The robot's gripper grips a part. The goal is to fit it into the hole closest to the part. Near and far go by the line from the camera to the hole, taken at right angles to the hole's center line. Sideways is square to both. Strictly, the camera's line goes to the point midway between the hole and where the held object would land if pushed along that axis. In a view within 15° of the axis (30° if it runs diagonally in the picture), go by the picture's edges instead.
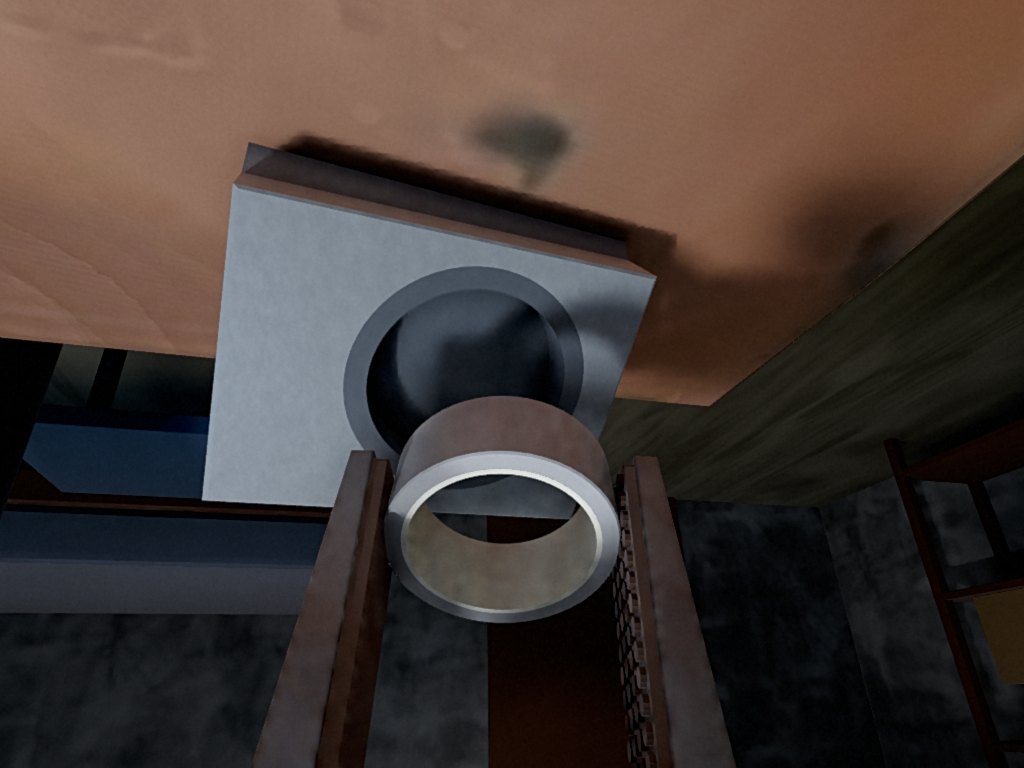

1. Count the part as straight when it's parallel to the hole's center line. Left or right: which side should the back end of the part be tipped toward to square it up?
Right
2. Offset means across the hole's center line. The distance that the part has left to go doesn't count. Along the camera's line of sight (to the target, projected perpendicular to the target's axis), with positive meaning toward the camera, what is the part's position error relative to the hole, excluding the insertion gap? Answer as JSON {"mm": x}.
{"mm": -15}
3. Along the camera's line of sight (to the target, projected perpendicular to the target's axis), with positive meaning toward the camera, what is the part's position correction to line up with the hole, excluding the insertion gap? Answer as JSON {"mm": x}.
{"mm": 15}
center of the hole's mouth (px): (469, 386)
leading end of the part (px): (503, 483)
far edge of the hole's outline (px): (505, 460)
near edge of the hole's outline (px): (427, 299)
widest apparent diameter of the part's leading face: 211 px
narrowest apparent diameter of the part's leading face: 162 px
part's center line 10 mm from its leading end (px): (502, 516)
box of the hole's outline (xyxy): [366, 289, 564, 472]
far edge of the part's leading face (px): (538, 553)
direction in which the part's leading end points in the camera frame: [0.01, -0.53, 0.85]
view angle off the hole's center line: 28 degrees
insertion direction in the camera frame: [-0.28, -0.42, 0.86]
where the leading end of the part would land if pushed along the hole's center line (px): (482, 440)
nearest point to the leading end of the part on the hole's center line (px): (489, 425)
